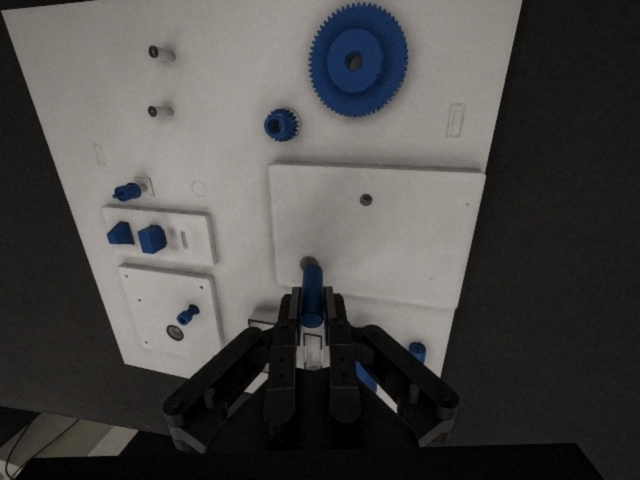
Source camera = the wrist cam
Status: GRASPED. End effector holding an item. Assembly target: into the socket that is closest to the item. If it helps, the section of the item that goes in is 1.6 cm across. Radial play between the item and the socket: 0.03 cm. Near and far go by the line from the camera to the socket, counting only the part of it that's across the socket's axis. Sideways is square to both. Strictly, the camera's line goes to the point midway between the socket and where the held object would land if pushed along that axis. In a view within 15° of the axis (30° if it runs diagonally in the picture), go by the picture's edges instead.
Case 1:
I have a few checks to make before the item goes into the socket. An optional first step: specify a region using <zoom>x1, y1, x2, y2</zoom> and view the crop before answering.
<zoom>240, 240, 340, 340</zoom>
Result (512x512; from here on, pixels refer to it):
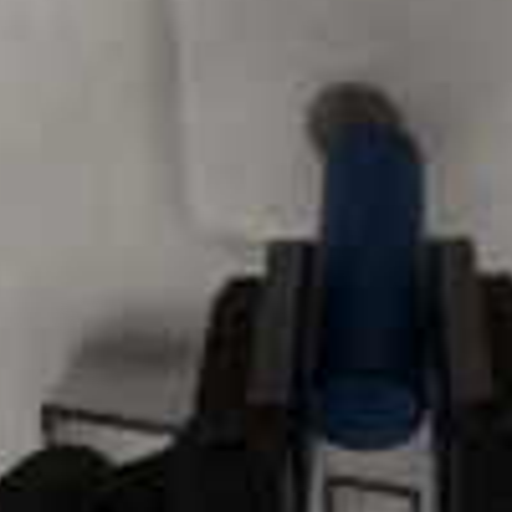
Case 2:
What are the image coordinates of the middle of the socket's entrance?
(355, 129)
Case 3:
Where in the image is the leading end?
(373, 162)
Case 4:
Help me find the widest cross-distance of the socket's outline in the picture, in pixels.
103 px
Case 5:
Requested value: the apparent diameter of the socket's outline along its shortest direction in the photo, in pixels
87 px
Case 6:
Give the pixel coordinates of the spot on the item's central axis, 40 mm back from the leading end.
(369, 356)
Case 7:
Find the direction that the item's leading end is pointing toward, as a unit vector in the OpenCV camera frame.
[0.00, -0.57, 0.82]
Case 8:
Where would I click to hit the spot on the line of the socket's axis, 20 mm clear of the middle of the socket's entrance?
(319, 190)
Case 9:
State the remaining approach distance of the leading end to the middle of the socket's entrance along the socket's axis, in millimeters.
9.4 mm
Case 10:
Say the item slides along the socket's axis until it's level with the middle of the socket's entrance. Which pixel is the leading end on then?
(389, 134)
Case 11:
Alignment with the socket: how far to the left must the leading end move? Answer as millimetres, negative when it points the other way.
5.1
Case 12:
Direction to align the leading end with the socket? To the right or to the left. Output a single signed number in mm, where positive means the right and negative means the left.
-5.1
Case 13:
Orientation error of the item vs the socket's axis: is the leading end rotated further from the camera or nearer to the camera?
nearer
